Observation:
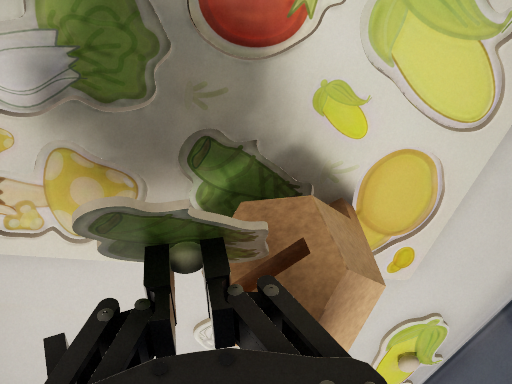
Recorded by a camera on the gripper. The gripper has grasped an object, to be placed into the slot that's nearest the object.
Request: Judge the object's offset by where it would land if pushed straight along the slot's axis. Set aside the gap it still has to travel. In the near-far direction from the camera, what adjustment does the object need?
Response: Move it nearer the camera.
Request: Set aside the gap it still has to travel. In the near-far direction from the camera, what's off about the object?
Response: It's too far from the camera.
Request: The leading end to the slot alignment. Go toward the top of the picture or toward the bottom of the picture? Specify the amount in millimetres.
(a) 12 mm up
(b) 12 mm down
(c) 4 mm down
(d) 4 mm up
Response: c
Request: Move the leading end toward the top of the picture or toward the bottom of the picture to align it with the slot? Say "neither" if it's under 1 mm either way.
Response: down
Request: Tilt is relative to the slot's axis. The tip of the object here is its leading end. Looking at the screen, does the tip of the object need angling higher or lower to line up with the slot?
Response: Lower
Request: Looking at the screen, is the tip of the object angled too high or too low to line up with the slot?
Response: Too high
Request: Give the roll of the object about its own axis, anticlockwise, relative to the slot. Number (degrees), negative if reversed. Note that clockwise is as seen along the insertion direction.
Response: -16
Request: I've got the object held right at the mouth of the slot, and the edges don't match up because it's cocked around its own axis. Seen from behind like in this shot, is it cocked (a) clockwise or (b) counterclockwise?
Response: a
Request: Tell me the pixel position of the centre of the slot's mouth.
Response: [267, 270]
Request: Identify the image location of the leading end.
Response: [259, 255]
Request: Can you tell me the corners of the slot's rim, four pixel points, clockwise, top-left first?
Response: [228, 285], [303, 236], [310, 253], [234, 302]
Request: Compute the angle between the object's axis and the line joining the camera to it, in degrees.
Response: 35
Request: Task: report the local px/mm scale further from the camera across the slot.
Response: 2.2
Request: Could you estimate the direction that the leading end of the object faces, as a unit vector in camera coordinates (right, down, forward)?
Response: [0.56, 0.23, 0.79]
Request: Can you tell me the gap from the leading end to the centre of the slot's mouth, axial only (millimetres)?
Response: 5
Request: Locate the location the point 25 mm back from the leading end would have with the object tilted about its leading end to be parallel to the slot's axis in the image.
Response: [219, 240]
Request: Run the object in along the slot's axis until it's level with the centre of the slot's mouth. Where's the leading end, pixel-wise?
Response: [267, 258]
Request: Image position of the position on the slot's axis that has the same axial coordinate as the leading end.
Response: [260, 267]
